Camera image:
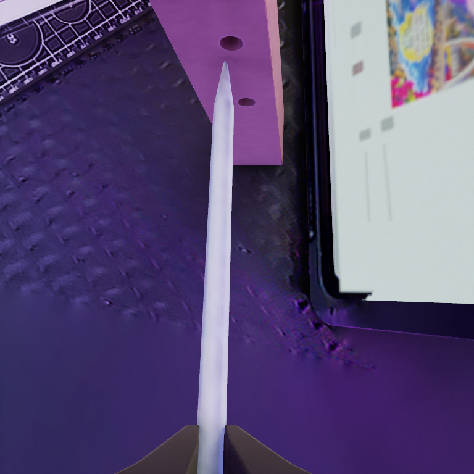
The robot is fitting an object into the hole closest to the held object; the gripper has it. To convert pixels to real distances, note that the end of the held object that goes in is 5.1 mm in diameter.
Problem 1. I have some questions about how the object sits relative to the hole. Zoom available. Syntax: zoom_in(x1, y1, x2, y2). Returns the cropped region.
zoom_in(140, 10, 290, 160)
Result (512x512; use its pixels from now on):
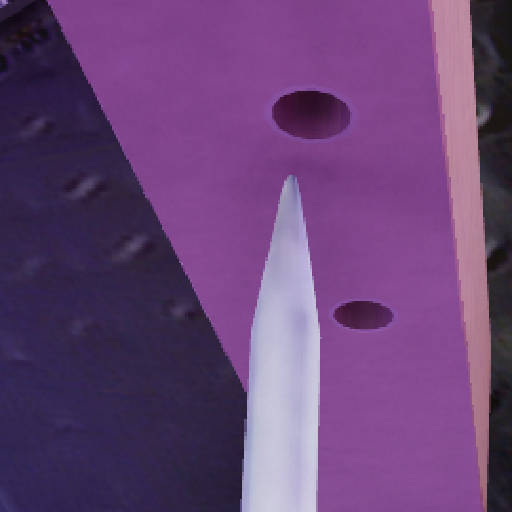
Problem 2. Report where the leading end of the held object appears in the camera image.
[291, 178]
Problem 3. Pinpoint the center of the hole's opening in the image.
[311, 115]
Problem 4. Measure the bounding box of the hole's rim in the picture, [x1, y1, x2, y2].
[272, 90, 351, 139]
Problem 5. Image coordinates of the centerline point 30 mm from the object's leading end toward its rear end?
[282, 442]
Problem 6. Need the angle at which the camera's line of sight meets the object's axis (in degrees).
44 deg
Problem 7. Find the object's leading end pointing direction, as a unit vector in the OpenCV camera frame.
[0.02, -0.93, 0.38]
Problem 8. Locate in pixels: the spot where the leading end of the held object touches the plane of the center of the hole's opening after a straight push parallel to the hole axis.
[292, 160]
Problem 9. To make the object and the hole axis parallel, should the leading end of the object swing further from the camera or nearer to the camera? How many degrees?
Nearer, 15 deg
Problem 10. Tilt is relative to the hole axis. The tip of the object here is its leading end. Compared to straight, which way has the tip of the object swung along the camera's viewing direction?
Away from the camera
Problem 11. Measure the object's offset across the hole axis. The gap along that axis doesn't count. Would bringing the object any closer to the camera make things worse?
No
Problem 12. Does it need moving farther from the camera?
No.
